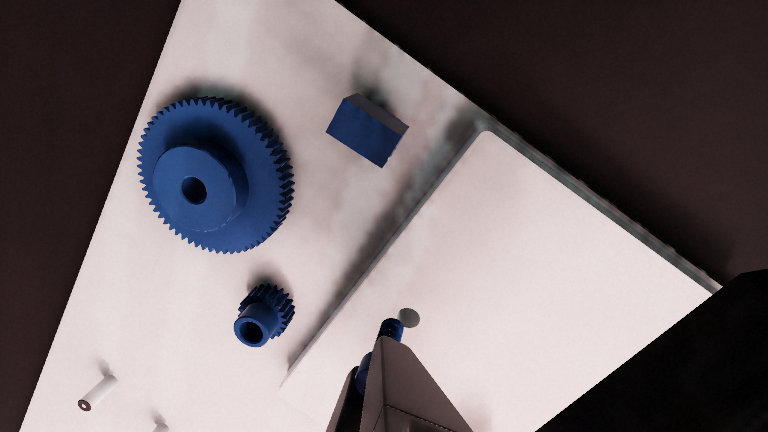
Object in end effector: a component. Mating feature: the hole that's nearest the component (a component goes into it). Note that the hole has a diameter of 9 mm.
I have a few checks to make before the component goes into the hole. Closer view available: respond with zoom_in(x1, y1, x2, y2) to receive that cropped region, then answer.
zoom_in(350, 260, 450, 360)
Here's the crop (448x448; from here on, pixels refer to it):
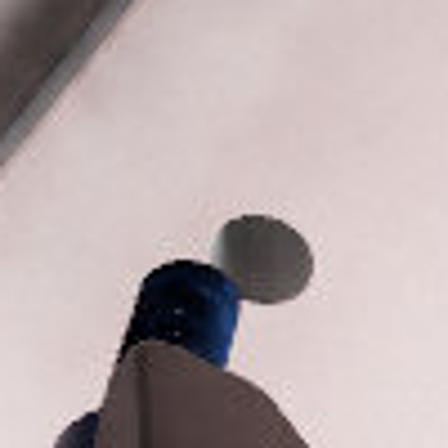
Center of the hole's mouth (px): (260, 260)
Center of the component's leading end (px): (190, 300)
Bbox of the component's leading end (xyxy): [139, 256, 241, 343]
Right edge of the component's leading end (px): (240, 315)
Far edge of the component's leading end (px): (179, 340)
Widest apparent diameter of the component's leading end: 104 px
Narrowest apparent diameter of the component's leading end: 84 px
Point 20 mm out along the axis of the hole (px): (223, 411)
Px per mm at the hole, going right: 11.6
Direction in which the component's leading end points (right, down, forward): [0.19, -0.37, 0.91]
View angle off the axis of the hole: 35.9°
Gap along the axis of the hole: 16.7 mm
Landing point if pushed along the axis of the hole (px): (225, 183)
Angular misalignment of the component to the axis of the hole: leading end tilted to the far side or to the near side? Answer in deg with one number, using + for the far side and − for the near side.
0.0
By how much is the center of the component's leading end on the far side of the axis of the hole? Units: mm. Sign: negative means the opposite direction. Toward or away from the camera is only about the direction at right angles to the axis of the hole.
-6.6
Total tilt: 0.2°
